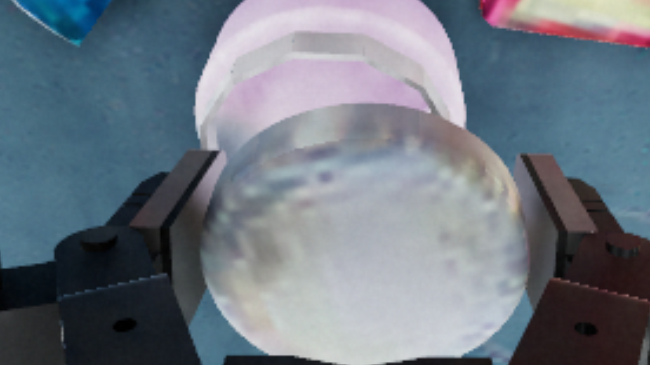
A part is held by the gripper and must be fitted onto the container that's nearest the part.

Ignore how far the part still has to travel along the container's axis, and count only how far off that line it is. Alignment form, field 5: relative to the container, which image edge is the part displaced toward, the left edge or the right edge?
Right edge
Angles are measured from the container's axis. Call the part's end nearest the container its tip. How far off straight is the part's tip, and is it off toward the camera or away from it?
2.5°, away from the camera
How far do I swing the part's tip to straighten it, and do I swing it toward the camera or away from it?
2.5°, toward the camera
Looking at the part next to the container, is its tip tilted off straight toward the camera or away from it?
Its tip is tilted off away from the camera.
